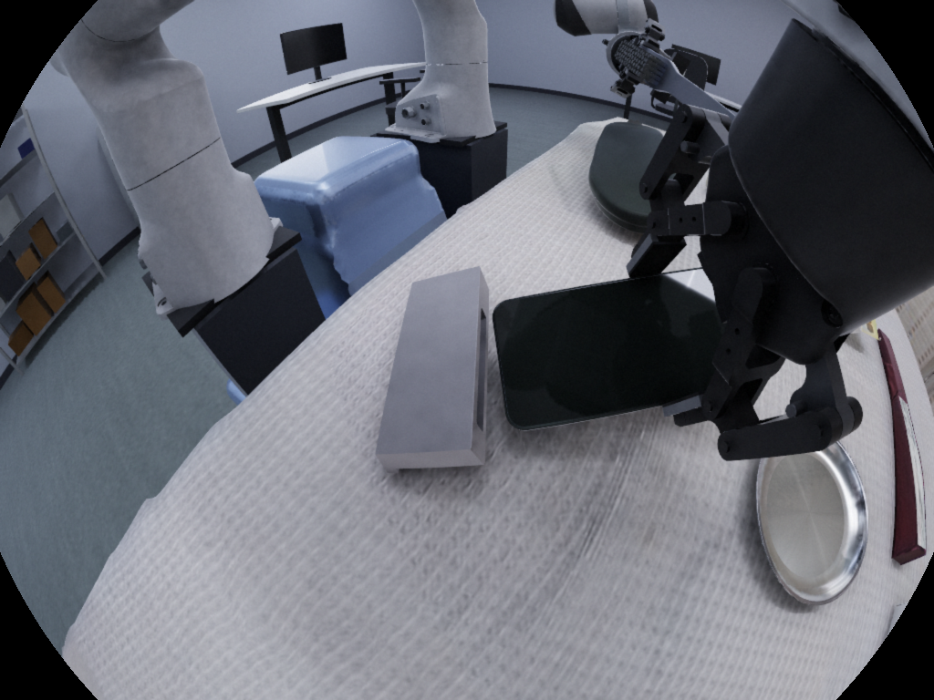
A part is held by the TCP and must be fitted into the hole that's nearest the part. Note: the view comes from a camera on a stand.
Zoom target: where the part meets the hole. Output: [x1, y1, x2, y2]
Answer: [420, 210, 790, 580]
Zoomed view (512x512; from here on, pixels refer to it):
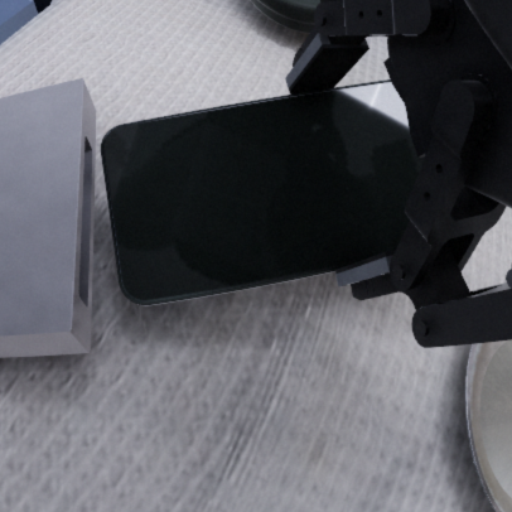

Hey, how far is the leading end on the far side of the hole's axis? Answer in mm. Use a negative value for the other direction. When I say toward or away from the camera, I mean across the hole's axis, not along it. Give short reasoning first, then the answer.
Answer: Leading end at (110, 215), hole at (86, 212)
Gap along the axis ≈ 8.4 mm
Pushed straight in, it lands at (90, 219)
Its miss has a component of 2.6 px to the far side
Scale that way ≈ 0.62 px/mm
Offset = 2.6 / 0.62 = 4.2 mm
Answer: 4.2

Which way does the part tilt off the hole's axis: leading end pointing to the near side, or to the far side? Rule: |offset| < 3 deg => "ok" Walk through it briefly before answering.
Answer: If it were straight, the part would be seen about 78° from end-on
It's seen about 84° from end-on
Its rear end leans 84 - 78 = 6° to the far side, so its leading end points to the near side
Answer: near side

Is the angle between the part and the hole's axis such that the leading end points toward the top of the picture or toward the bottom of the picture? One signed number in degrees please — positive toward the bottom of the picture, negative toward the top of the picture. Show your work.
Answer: Leading end at (110, 215)
50 mm back along its center line: (232, 195)
If it were straight, that would be at (233, 195)
The difference has a component of 1.0 px toward the top of the picture
At about 2.55 px/mm, that's 1.0 / 2.55 = 0.4 mm
Its rear end leans asin(0.4 / 50) = 0° that way
Answer: 0

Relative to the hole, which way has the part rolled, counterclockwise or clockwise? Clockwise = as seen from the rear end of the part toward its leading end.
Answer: counterclockwise
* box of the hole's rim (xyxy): [78, 133, 92, 308]
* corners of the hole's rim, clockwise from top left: (85, 133), (92, 150), (87, 308), (78, 295)
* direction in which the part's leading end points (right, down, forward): [-0.97, 0.17, 0.18]
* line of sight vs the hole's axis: 75 deg
